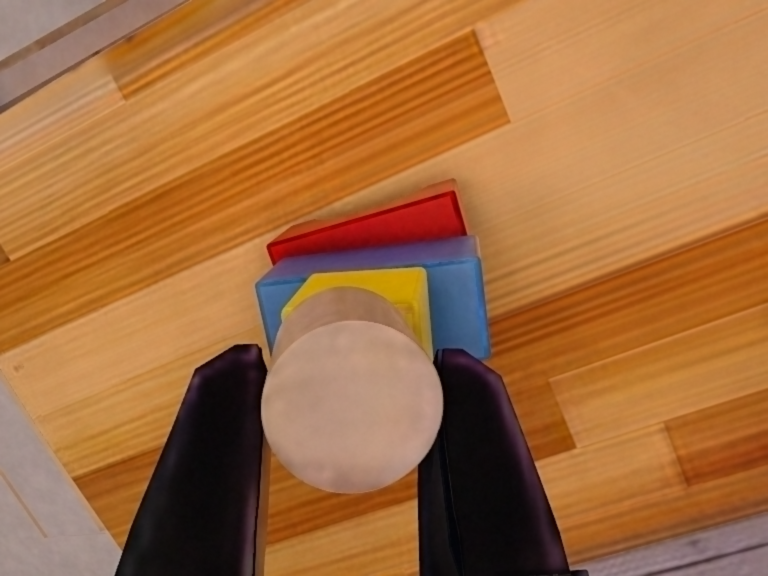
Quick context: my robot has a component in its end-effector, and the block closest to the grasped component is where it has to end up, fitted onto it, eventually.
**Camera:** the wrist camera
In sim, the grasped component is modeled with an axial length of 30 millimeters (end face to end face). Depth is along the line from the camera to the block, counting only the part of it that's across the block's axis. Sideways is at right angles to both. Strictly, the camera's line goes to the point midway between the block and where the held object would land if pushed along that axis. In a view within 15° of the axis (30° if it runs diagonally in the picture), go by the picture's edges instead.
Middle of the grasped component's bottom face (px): [344, 354]
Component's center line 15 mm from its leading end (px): [348, 378]
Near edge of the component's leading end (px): [369, 289]
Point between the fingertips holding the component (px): [347, 371]
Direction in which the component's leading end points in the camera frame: [-0.11, -0.18, 0.98]
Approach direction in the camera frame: [0.12, -0.30, 0.95]
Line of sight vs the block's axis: 27°
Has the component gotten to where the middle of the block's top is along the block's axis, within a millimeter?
No
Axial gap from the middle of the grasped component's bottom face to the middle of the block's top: 8.1 mm
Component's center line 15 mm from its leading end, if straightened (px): [329, 388]
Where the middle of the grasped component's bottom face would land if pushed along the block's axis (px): [351, 339]
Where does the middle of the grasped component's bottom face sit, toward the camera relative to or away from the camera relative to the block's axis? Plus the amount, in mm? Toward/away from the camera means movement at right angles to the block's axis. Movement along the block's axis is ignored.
Toward, 6.3 mm
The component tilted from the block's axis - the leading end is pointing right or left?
Left
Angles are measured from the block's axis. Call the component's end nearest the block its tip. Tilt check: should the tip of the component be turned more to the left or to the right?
right
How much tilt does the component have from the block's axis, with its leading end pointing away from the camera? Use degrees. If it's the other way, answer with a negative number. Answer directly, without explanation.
12
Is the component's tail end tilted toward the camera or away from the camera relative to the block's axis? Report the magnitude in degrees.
Toward, 12°
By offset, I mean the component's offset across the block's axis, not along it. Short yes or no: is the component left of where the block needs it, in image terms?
Yes
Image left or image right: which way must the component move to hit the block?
Image right
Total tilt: 15°
